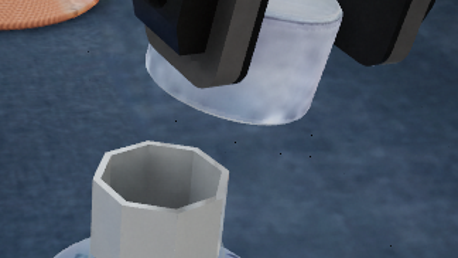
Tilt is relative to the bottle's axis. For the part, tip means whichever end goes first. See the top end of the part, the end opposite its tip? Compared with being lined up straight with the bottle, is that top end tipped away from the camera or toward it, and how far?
Away from the camera, 3.0 degrees.

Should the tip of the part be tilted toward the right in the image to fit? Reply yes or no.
yes

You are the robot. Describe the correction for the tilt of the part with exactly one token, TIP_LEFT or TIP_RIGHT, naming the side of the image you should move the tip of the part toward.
TIP_RIGHT

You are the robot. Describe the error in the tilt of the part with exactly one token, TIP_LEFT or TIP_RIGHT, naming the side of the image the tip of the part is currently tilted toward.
TIP_LEFT

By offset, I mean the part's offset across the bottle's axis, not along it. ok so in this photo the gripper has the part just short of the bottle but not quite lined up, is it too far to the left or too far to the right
too far to the right

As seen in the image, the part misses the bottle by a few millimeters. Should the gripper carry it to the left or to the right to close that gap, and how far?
To the left, 10.7 mm

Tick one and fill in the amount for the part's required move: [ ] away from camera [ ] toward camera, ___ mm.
Toward camera, 6.4 mm
